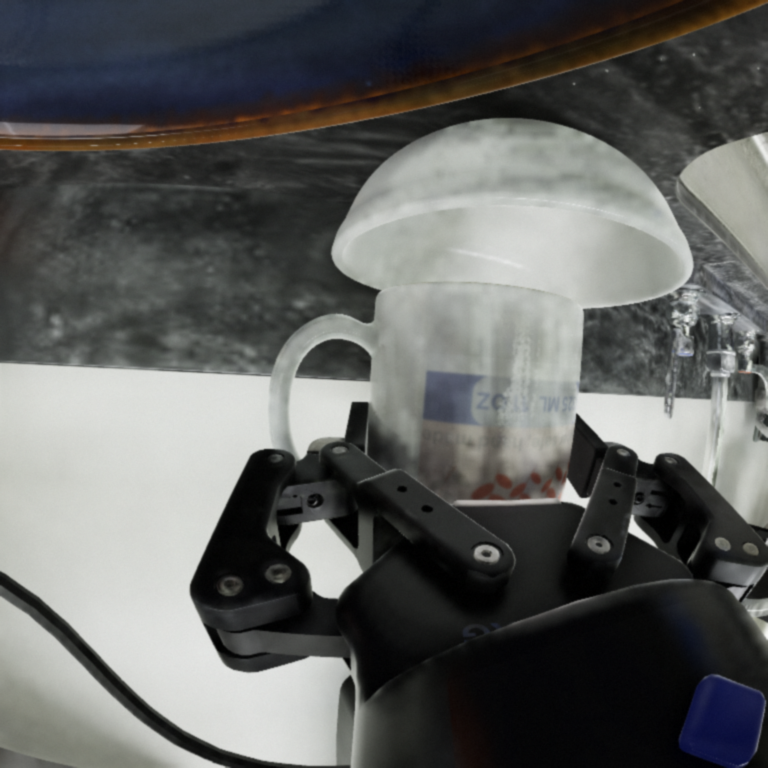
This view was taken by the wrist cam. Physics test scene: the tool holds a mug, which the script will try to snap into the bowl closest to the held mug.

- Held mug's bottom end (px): x=479, y=302
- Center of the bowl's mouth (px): x=512, y=277
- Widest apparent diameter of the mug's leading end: 206 px
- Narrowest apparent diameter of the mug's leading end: 34 px
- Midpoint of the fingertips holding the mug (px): x=461, y=416
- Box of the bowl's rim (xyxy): [341, 207, 682, 308]
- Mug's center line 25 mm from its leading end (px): x=475, y=365
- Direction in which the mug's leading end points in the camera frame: [0.07, -1.00, -0.07]
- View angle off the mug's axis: 81°
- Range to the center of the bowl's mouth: 16.0 cm
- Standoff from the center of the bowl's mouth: 11 mm
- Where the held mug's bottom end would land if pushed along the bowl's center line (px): x=480, y=275

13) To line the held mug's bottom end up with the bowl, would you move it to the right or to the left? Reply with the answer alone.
Right

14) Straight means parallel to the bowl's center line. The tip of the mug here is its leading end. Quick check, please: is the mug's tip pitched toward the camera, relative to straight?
Yes

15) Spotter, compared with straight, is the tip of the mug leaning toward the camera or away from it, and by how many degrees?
Toward the camera, 2°

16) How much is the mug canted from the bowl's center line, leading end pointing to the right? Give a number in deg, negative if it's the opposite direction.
1
